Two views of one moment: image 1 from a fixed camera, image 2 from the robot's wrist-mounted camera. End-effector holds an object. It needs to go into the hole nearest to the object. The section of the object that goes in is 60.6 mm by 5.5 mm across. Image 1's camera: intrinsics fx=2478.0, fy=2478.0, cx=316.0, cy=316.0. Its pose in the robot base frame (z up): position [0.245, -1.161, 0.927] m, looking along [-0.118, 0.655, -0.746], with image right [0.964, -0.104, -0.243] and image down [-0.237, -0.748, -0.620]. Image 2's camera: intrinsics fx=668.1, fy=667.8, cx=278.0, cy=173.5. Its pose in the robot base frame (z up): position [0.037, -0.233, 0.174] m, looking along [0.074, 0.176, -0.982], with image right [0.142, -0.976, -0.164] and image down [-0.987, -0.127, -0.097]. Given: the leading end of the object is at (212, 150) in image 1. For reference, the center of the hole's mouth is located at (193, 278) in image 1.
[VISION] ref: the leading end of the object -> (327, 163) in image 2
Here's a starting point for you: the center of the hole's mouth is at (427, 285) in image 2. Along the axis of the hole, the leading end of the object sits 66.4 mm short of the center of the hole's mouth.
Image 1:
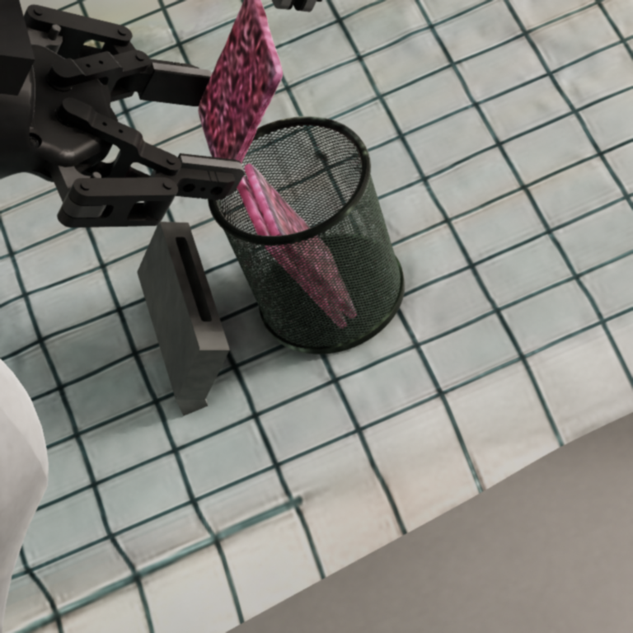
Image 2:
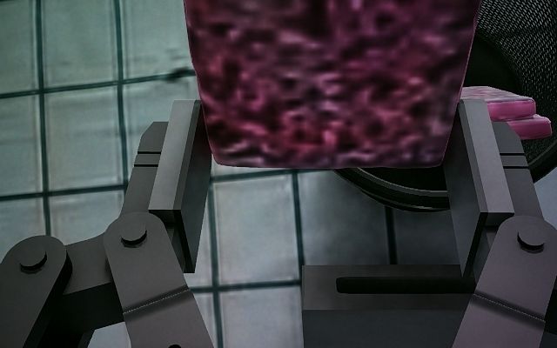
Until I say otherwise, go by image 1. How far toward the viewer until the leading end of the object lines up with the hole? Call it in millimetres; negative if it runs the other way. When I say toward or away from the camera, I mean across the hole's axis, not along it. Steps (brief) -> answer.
Image 1: leading end at (212, 150), hole at (193, 278)
Image 2: leading end at (327, 163), hole at (427, 285)
Let g be the gap along the axis, d the offset away from image 1's camera, and s the offset to the right in image 1
s ≈ -19.3 mm
In image 1 it looks 67.0 mm out along the axis: 0.72 g + 0.69 d + 0.01 s = 67.0
In image 2 it looks -31.6 mm across the axis (right is positive): -0.97 d + 0.25 s = -31.6
Solving: g = 66.9 mm, d = 27.6 mm
Final answer: 27.6

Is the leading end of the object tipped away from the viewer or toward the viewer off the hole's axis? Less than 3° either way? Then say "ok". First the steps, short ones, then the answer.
If it were straight, the object would be seen about 49° from end-on
It's seen about 49° from end-on
Its back end leans 49 - 49 = 0°
Final answer: ok

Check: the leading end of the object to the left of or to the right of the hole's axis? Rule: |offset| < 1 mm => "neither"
left
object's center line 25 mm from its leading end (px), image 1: (226, 118)
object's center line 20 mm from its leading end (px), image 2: (328, 110)
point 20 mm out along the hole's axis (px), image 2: (435, 253)
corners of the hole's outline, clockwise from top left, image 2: (335, 276), (518, 276), (522, 293), (336, 293)
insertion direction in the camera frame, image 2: [0.06, 0.63, 0.77]
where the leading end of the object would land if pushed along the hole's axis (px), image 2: (327, 289)
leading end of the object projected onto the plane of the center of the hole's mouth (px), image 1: (175, 233)

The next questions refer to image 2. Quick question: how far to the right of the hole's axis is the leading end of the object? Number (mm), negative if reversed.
-32.9

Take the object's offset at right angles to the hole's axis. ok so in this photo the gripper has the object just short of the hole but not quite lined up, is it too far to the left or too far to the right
too far to the left
